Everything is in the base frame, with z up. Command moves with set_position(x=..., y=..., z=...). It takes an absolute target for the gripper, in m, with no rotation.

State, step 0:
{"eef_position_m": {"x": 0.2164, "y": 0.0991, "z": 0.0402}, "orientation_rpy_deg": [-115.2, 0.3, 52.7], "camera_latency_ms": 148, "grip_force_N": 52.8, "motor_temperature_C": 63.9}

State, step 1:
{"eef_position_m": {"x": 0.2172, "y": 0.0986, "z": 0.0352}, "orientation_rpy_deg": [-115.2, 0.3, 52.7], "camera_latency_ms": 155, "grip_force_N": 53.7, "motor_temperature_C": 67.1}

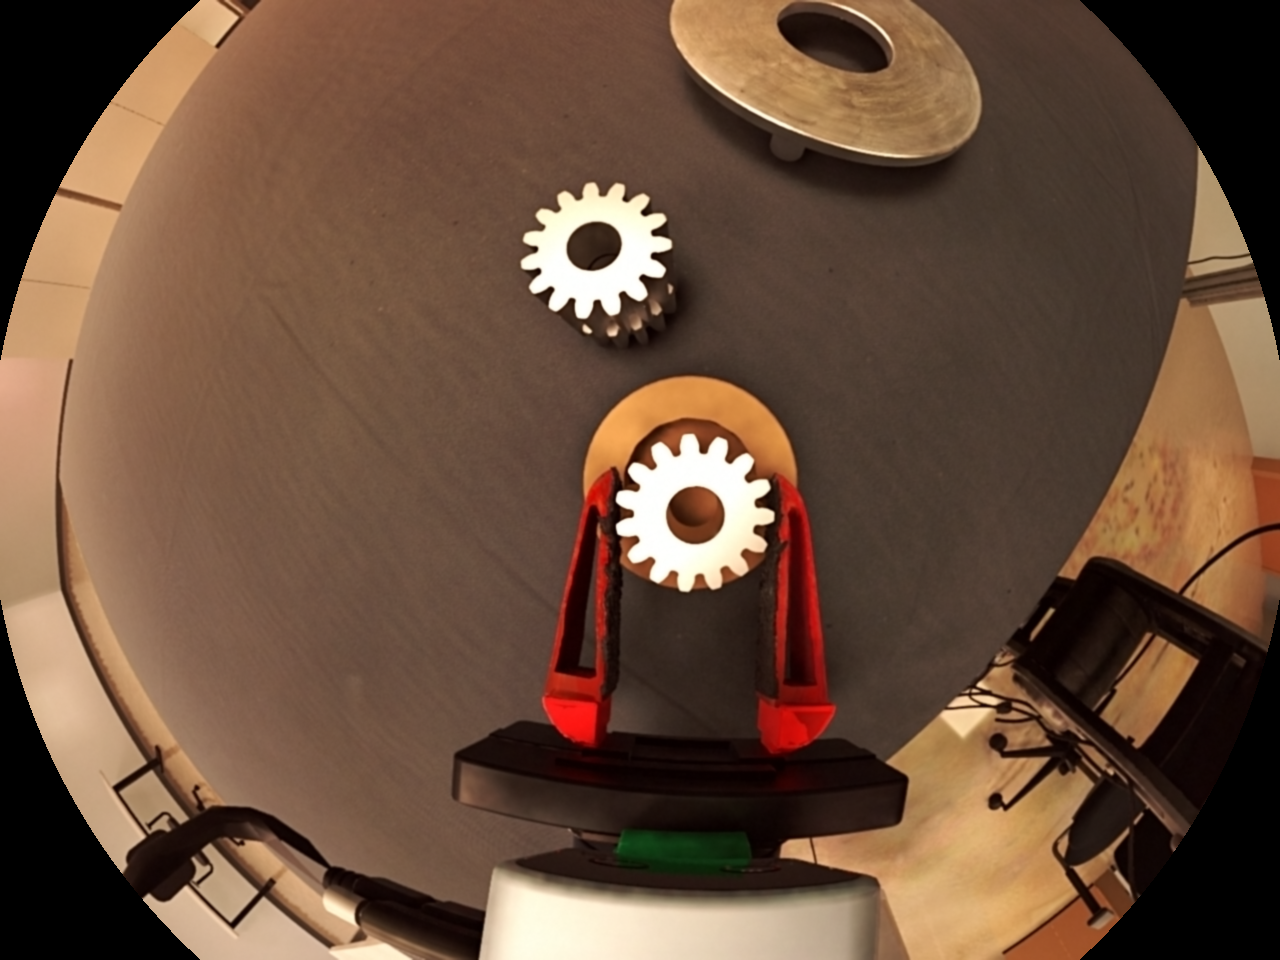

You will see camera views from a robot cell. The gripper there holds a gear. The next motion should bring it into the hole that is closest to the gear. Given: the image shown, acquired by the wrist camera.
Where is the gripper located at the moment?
{"x": 0.2172, "y": 0.0986, "z": 0.0352}
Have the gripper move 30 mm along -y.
set_position(x=0.2172, y=0.0686, z=0.0352)
